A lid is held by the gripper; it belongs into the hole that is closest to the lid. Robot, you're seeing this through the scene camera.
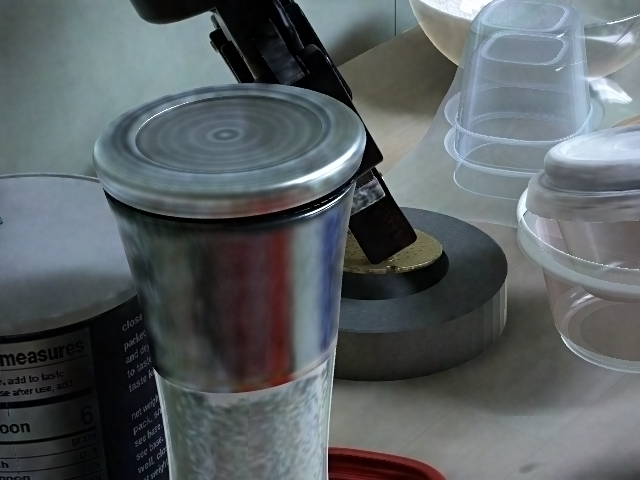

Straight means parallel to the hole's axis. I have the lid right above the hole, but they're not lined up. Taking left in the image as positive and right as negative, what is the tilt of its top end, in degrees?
-4°
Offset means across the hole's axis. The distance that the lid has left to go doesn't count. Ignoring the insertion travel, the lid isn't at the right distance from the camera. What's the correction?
Bring it closer to the camera.
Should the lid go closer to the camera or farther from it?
Closer
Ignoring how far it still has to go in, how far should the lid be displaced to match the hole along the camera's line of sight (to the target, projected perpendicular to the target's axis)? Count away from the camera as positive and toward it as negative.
-1.4 mm
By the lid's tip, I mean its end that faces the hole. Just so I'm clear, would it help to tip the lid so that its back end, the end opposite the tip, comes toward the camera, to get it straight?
Yes
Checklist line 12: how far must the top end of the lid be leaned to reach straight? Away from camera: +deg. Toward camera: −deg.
-9°
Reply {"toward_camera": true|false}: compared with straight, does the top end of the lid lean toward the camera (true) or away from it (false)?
{"toward_camera": false}
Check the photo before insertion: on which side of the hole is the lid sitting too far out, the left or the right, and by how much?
The left, 2.2 mm
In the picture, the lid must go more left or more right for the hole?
More right
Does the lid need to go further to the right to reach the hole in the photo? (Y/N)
Y
